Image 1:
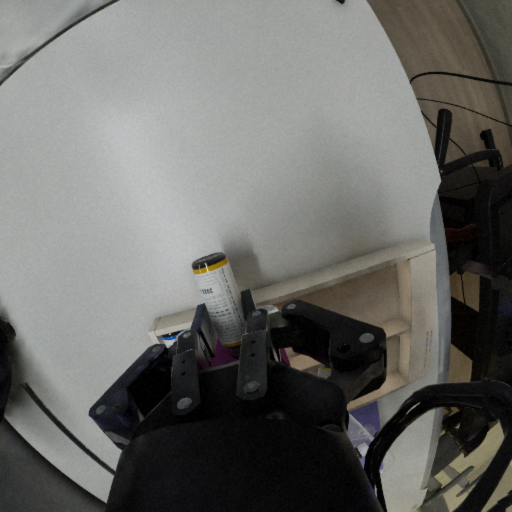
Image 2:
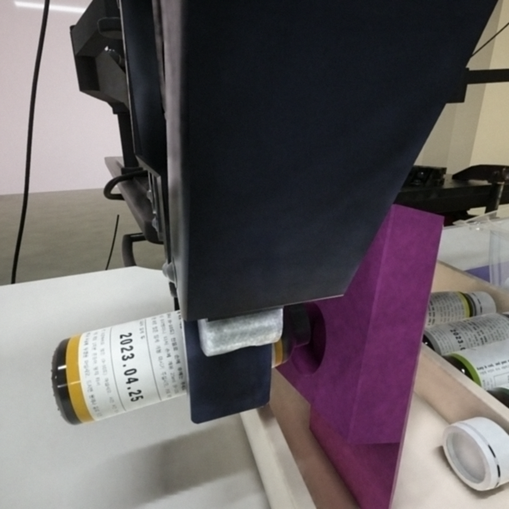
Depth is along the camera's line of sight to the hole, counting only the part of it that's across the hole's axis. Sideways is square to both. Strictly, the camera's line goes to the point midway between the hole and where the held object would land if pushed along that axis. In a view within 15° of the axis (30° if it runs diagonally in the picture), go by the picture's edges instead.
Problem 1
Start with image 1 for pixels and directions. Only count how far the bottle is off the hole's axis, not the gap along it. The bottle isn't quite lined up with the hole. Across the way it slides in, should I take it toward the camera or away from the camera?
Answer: away

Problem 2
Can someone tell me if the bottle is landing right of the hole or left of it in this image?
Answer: It's landing left of it.

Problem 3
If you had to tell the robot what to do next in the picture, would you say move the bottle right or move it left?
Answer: I'd say move it right.

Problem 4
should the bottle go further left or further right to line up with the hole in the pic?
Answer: further right

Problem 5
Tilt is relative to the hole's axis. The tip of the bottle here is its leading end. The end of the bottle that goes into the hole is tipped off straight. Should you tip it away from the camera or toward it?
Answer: away

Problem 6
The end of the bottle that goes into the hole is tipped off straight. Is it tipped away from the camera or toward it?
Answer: toward

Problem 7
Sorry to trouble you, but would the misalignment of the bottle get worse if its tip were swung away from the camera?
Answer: No
